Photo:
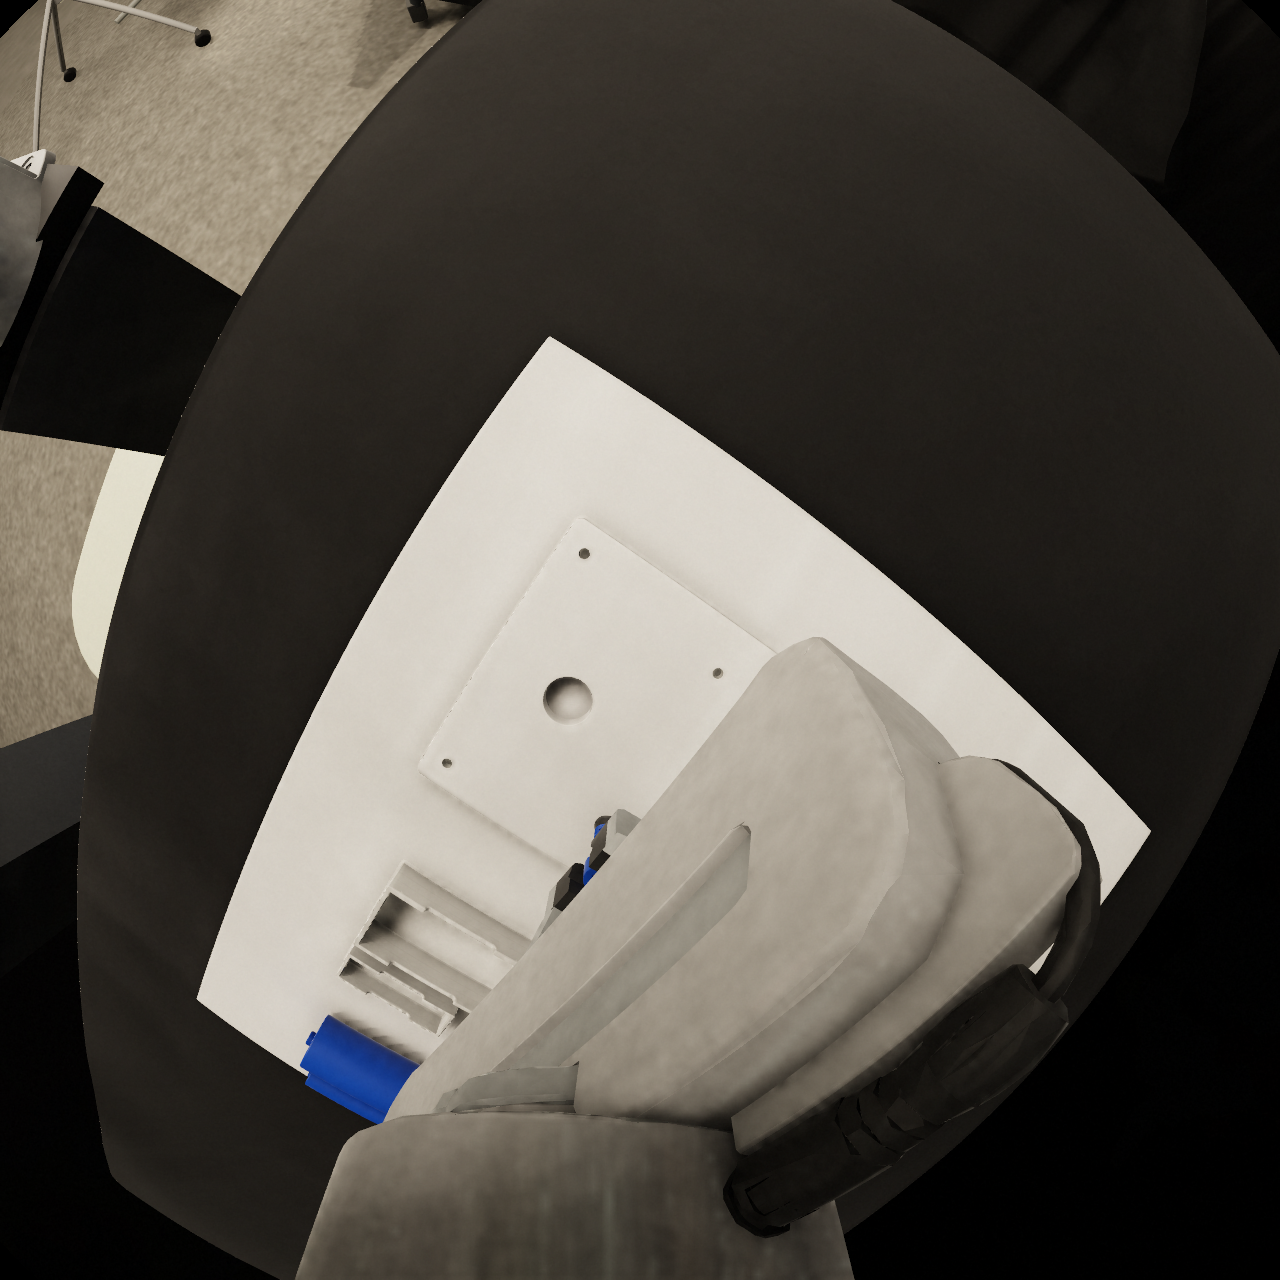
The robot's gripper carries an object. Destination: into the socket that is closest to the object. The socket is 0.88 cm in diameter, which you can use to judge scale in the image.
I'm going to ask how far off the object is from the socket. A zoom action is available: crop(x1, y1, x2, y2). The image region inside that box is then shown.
crop(550, 790, 650, 890)
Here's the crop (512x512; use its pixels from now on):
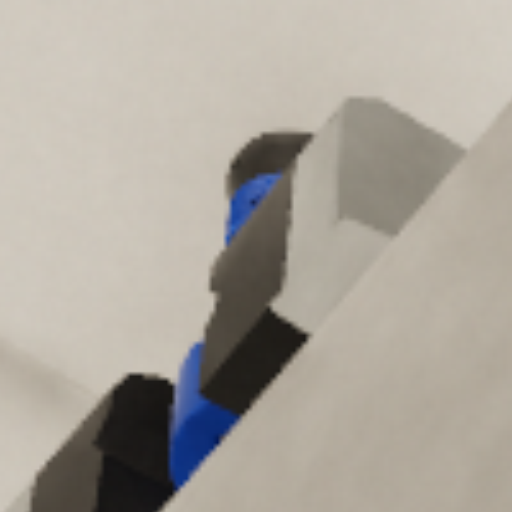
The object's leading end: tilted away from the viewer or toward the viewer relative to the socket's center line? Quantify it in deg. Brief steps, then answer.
If it were straight, the object would be seen about 26° from end-on
It's seen about 33° from end-on
Its back end leans 33 - 26 = 7° away from the viewer, so its leading end points toward the viewer
Final answer: toward, 7°
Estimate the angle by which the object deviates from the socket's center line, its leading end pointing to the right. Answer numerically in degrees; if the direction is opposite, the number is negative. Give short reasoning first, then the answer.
Leading end at (285, 220)
10 mm back along its center line: (281, 301)
If it were straight, that would be at (282, 286)
The difference has a component of 1.1 px to the left
At about 15.17 px/mm, that's 1.1 / 15.17 = 0.1 mm
Its back end leans asin(0.1 / 10) = 1° that way, so its leading end points to the right
Final answer: +1
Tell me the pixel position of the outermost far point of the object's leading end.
(283, 268)
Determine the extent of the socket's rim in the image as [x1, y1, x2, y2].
[227, 132, 351, 242]
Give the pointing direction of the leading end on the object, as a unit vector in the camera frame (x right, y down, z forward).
[-0.02, -0.26, 0.97]
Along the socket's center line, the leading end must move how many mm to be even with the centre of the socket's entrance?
9.3 mm
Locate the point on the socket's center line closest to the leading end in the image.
(287, 245)
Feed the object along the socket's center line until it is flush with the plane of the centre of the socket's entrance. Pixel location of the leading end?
(288, 163)
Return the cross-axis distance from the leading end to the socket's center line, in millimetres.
2.0 mm
